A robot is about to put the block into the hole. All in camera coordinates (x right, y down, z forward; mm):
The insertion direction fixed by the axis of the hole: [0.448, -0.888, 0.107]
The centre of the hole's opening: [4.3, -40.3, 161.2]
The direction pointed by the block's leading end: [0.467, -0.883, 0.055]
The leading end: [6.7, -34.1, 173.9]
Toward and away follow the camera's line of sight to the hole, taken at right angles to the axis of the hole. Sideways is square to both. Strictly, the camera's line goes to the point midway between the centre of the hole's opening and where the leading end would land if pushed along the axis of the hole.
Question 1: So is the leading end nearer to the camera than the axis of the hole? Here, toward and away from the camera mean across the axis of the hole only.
no
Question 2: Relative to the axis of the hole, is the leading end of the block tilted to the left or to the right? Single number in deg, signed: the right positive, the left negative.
+1
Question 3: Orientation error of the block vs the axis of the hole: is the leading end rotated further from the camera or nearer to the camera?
nearer
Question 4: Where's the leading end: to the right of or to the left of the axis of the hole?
right
